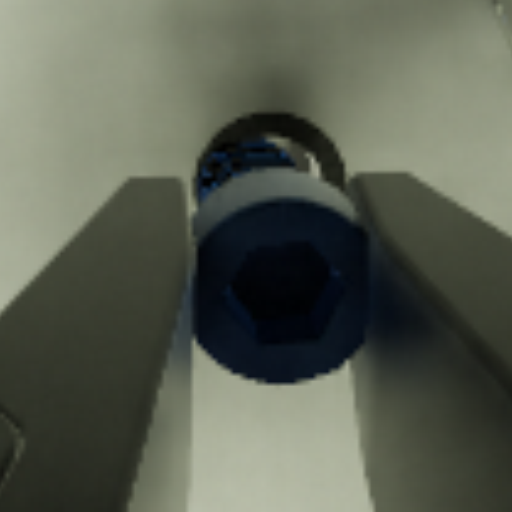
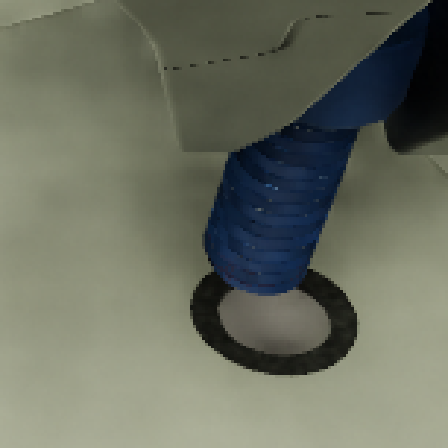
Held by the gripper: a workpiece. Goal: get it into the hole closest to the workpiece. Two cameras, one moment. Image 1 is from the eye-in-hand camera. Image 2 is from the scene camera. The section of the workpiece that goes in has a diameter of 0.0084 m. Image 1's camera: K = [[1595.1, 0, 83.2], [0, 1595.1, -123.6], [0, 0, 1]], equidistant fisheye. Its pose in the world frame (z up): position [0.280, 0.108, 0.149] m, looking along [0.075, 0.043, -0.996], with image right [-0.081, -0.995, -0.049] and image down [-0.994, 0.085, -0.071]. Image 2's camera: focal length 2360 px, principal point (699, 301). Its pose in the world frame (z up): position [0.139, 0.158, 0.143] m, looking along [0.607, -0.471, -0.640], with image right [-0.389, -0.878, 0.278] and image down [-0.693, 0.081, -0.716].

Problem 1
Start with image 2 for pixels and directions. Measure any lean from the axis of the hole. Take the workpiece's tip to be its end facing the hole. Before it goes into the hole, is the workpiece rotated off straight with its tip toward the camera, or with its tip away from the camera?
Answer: It's rotated with its tip away from the camera.

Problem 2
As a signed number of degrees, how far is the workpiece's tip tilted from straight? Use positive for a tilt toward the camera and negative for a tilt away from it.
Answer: -6°

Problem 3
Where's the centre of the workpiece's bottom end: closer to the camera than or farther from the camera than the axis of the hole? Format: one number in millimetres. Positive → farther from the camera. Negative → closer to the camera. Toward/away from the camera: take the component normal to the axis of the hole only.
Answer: 0.2

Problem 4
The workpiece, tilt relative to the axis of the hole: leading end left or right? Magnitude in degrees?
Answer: Left, 4°

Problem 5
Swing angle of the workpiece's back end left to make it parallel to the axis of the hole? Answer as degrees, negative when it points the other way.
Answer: 4
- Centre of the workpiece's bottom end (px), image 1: (247, 184)
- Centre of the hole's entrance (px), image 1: (270, 188)
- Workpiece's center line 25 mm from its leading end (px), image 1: (276, 274)
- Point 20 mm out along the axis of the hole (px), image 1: (289, 222)
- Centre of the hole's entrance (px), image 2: (275, 315)
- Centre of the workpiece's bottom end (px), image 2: (255, 254)
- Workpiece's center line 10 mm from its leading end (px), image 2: (283, 166)
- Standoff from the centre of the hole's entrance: 5.6 mm
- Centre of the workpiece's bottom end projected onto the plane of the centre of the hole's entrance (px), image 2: (244, 306)
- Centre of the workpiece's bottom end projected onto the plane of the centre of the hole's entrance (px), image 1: (243, 176)
